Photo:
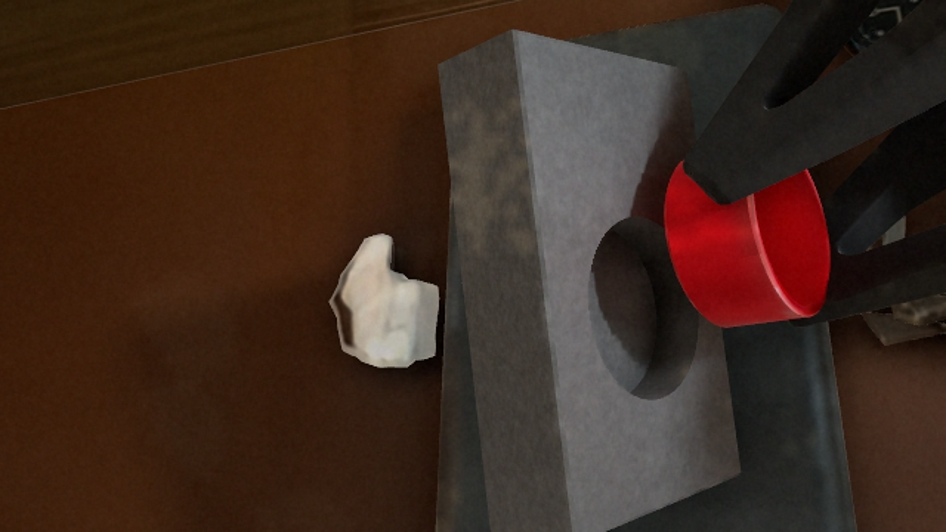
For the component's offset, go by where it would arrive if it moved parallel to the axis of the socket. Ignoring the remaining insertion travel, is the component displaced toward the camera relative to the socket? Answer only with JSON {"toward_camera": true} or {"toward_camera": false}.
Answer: {"toward_camera": false}
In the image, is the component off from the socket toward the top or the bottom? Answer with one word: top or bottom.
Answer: top
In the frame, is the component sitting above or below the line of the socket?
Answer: Above
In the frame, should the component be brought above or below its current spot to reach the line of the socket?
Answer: Below
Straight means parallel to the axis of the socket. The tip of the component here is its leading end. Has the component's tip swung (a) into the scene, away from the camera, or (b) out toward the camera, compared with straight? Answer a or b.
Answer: b
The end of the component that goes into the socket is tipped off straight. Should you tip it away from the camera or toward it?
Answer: away
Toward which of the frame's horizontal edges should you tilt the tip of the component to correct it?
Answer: Toward the top edge
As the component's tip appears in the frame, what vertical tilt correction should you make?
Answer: Tip tilted up
